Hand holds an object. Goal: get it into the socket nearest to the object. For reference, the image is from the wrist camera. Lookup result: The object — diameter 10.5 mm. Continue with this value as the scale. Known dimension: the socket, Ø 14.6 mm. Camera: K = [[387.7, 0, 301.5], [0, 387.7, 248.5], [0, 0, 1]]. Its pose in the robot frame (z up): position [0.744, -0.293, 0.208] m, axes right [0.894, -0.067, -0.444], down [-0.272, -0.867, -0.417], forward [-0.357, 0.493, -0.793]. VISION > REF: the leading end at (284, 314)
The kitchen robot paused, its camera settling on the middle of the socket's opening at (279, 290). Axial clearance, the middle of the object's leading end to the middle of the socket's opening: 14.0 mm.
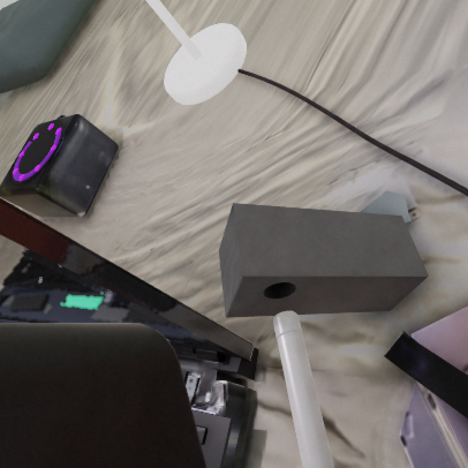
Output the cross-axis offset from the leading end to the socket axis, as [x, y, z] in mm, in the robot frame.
[-2.1, -0.3, -4.5]

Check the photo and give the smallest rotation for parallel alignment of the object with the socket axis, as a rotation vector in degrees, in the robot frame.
[-2, 0, -1]

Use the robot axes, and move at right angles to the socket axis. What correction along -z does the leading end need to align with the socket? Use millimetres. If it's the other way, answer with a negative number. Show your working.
Move right ≈ -0.1 mm, along [0.90, 0.14, -0.41]
Move farther from the camera ≈ 5.0 mm, along [-0.41, -0.06, -0.91]
z: -0.1 × -0.41 + 5.0 × -0.91 = -4.5 mm
Answer: 4.5

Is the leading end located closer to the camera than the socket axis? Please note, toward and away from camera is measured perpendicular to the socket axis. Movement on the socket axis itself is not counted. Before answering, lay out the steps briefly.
Leading end at (284, 314), socket at (279, 290)
Gap along the axis ≈ 14.0 mm
Pushed straight in, it lands at (279, 285)
Its miss has a component of 5.4 px closer to the camera
Scale that way ≈ 1.07 px/mm
Offset = 5.4 / 1.07 = 5.0 mm
Answer: Yes

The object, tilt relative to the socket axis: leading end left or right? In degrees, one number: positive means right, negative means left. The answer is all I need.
-1

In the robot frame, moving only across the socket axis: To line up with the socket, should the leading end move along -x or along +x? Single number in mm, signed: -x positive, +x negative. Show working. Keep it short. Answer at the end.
Move right ≈ -0.1 mm, along [0.90, 0.14, -0.41]
Move farther from the camera ≈ 5.0 mm, along [-0.41, -0.06, -0.91]
x: -0.1 × 0.9 + 5.0 × -0.41 = -2.1 mm
Answer: 2.1

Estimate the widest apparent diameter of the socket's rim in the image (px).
33 px

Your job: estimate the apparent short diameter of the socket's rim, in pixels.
15 px

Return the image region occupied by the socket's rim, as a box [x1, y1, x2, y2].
[263, 282, 296, 298]

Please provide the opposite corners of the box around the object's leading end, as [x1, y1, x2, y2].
[272, 309, 296, 320]

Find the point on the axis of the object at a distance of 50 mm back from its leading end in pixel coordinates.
(313, 446)

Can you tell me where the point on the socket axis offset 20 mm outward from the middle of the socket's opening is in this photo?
(288, 332)

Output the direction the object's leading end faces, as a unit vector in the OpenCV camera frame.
[-0.22, -0.82, 0.52]

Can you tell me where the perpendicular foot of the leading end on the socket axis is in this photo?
(285, 319)

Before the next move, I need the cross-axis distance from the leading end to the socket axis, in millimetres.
5.0 mm
